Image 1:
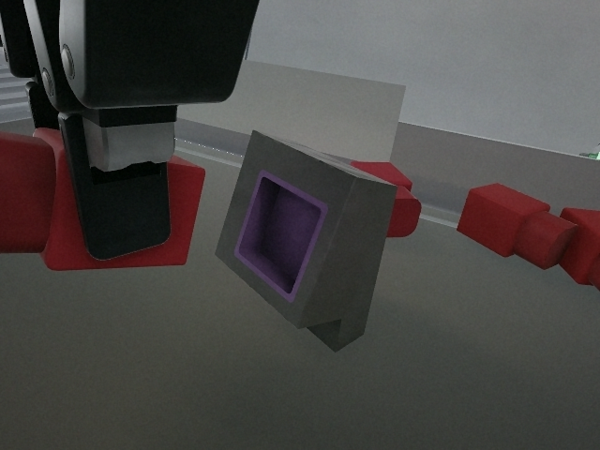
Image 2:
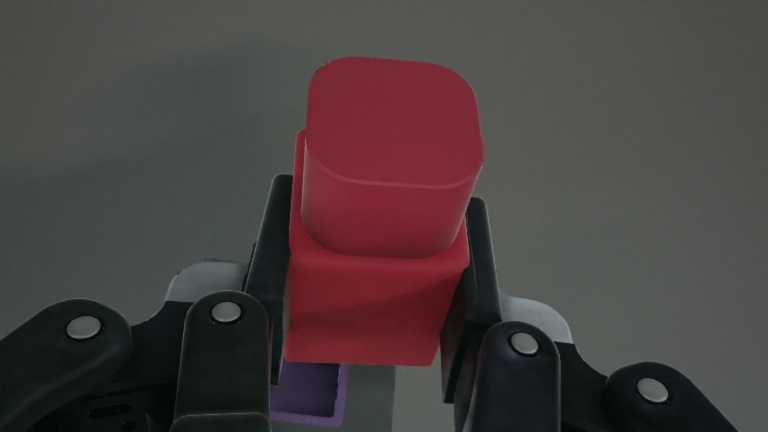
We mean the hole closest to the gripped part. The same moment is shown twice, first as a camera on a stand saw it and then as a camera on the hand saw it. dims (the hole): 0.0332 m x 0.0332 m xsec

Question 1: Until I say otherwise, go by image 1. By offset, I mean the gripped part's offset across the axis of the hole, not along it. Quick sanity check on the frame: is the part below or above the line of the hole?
Above
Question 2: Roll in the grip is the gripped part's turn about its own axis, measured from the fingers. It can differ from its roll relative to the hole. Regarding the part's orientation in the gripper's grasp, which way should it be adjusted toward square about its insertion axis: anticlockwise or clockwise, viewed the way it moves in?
Clockwise
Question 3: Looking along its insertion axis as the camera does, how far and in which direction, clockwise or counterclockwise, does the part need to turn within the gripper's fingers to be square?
It needs to turn 5° clockwise in the fingers.
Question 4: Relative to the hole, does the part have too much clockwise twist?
No.
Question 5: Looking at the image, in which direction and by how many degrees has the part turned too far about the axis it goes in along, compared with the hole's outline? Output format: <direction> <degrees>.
counterclockwise 5
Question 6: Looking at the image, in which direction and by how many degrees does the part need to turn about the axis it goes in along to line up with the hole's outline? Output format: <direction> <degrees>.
clockwise 5
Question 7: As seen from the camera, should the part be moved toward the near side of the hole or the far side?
near
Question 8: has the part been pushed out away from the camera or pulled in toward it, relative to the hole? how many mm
pushed out away from the camera, 17 mm
